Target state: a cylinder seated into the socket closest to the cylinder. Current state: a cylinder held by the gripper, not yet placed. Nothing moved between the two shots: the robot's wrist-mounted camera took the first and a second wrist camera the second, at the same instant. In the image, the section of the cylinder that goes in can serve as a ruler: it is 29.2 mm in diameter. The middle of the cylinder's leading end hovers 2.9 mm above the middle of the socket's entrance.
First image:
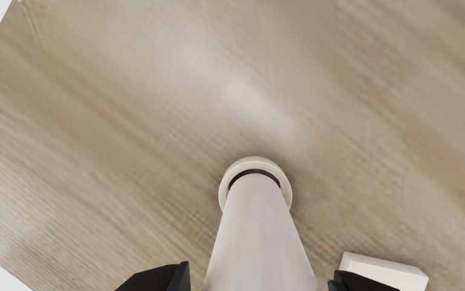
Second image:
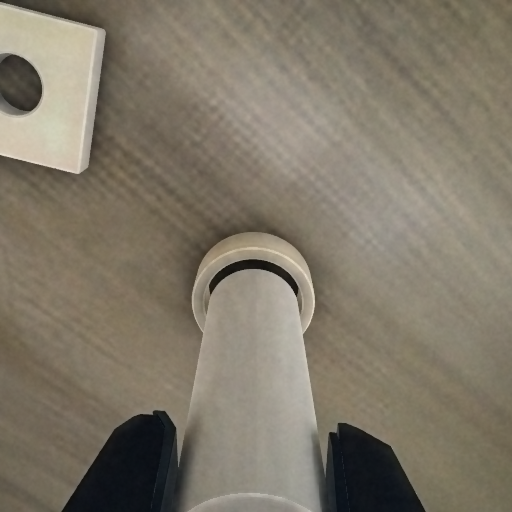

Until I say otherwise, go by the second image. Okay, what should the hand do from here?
It's lined up and straight, so guide it straight in.
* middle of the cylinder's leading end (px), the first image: (254, 199)
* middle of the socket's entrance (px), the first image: (254, 197)
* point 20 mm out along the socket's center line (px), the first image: (256, 214)
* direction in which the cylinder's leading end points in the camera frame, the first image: [0.08, -0.14, 0.99]
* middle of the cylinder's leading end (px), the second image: (253, 309)
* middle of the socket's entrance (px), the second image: (253, 305)
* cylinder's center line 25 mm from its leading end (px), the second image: (252, 351)
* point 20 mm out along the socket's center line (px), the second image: (251, 336)
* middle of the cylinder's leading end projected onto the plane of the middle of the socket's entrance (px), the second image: (253, 305)
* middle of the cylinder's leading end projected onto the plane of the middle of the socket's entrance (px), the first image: (254, 197)
